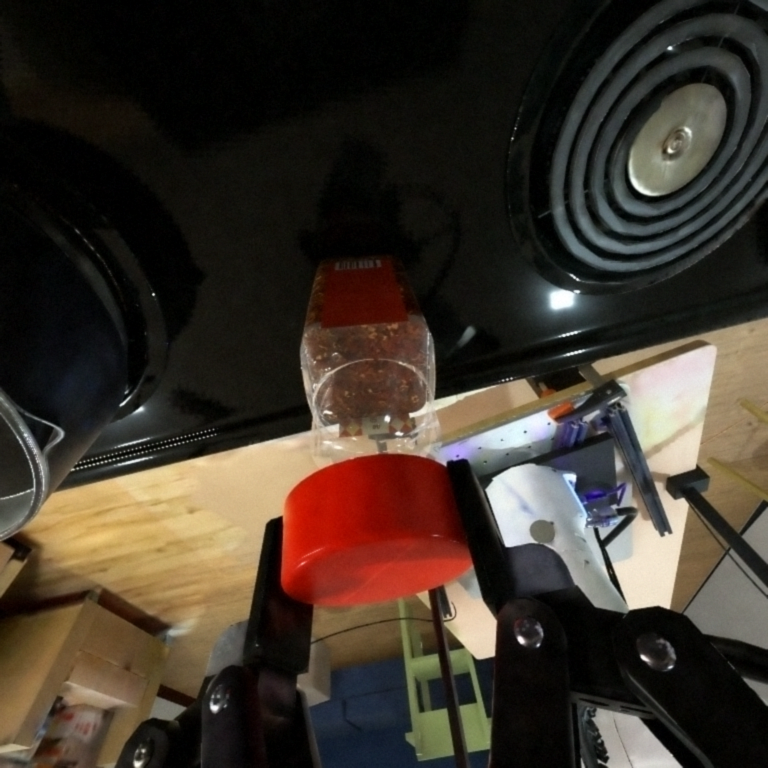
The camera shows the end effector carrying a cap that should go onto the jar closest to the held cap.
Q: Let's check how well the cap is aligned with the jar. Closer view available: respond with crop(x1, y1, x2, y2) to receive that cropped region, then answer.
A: crop(270, 280, 590, 600)
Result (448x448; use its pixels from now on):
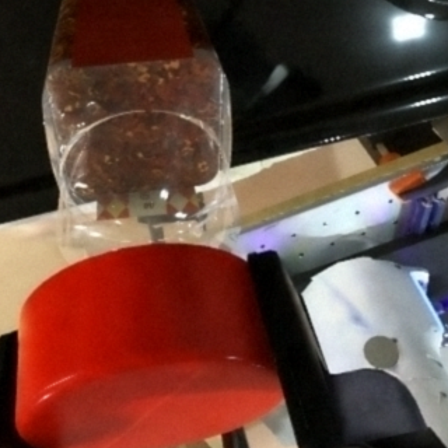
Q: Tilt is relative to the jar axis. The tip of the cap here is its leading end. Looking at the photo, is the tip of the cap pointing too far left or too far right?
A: It's pointing too far left.
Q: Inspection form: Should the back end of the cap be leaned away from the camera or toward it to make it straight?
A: The back end should be leaned 9° toward the camera.
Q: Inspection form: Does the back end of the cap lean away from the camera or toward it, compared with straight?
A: The back end leans 9° away from the camera.
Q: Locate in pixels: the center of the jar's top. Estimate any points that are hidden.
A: x=150, y=233
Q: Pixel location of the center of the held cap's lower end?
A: x=145, y=312
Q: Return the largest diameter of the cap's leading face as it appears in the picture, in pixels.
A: 246 px
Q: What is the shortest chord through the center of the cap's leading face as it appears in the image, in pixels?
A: 116 px
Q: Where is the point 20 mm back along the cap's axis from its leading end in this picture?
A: x=157, y=405
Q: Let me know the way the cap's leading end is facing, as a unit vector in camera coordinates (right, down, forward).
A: [-0.15, -0.70, 0.70]
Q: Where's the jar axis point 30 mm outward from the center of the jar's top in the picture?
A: x=160, y=333
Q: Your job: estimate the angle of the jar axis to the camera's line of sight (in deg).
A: 47°
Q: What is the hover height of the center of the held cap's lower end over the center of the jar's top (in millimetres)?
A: 24.5 mm
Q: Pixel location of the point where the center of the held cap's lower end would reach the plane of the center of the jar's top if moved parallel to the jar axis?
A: x=139, y=234
